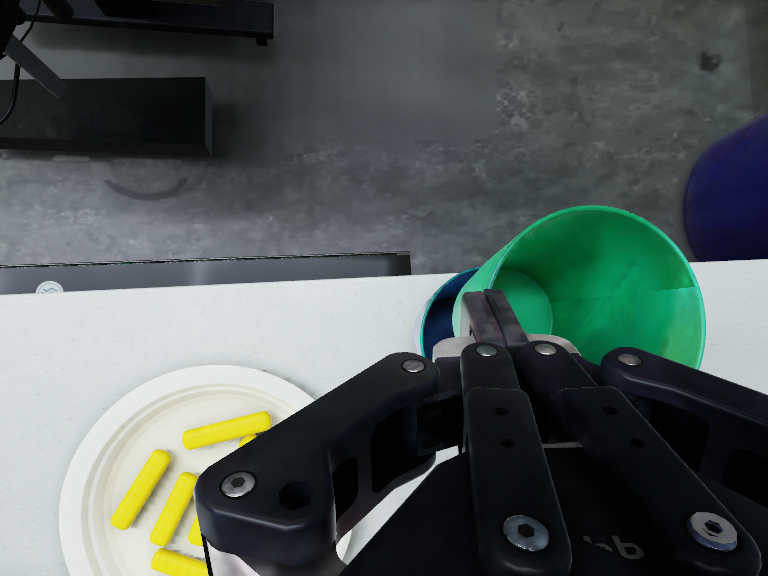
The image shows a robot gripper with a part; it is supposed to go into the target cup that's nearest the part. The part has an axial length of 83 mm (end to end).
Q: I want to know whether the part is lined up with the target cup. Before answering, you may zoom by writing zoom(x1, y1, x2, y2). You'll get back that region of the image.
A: zoom(330, 150, 650, 470)
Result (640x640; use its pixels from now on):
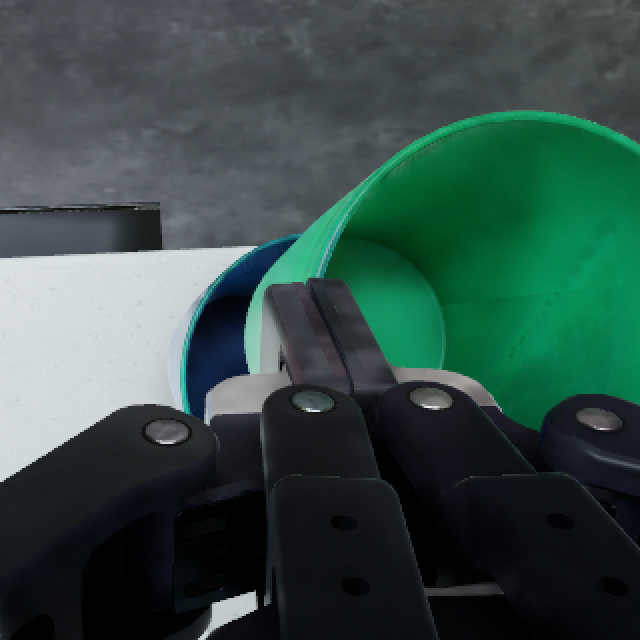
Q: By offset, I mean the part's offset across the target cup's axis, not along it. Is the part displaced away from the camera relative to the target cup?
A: No
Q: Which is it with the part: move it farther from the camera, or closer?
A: Move it farther from the camera, 6.2 mm.
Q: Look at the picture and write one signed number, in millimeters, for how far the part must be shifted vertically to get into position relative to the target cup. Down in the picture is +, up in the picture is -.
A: +10.1 mm
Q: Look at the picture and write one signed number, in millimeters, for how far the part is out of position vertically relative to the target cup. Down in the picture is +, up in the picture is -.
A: -10.1 mm
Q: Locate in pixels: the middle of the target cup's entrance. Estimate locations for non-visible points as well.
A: [322, 376]
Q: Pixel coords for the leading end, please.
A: [346, 339]
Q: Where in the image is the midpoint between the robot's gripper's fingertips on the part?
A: [303, 336]
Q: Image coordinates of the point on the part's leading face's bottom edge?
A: [337, 446]
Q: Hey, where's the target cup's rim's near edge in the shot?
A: [186, 363]
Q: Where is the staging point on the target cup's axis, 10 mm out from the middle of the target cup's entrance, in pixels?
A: [336, 378]
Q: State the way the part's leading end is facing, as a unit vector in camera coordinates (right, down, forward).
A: [-0.14, 0.04, 0.99]
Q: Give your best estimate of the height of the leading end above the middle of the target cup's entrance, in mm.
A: 30.5
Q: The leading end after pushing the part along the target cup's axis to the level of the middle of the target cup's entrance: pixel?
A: [304, 337]
